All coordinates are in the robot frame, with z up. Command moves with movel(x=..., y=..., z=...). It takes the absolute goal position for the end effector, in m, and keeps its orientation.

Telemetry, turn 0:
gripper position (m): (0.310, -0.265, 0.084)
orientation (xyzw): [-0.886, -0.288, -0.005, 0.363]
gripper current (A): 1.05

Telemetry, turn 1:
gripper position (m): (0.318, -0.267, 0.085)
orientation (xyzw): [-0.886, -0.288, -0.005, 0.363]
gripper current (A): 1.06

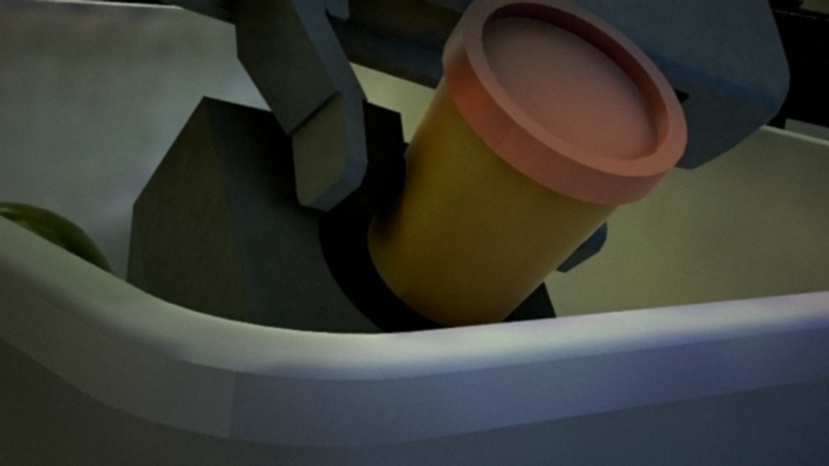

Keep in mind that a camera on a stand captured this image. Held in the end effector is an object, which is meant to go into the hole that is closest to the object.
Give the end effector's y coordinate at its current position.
-0.267

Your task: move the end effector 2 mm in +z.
movel(x=0.318, y=-0.267, z=0.087)

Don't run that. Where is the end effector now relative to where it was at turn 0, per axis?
(0.008, -0.002, 0.001)
